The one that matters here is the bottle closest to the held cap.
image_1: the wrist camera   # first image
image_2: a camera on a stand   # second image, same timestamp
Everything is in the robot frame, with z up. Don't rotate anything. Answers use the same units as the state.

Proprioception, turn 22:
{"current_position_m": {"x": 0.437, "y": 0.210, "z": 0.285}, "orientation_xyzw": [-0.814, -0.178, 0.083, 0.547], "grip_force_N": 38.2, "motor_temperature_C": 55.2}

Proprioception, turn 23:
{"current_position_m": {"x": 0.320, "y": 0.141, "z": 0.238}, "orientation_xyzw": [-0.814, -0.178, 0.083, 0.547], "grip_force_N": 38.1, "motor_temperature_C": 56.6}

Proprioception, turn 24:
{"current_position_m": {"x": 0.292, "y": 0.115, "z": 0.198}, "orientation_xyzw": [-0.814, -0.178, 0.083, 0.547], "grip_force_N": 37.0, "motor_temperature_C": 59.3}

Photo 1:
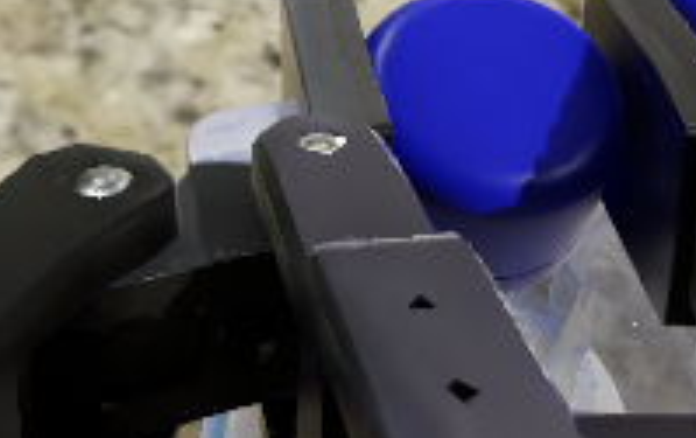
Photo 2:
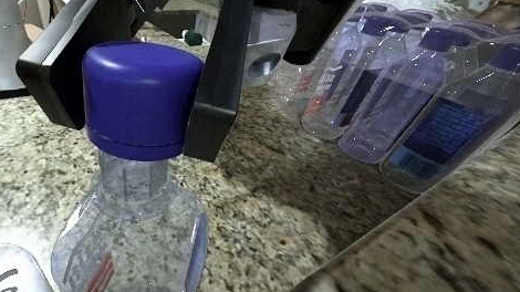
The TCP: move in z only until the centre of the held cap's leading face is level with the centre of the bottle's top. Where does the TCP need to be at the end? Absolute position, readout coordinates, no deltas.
{"x": 0.292, "y": 0.115, "z": 0.186}

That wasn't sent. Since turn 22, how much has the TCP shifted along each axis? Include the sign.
{"x": -0.145, "y": -0.095, "z": -0.087}
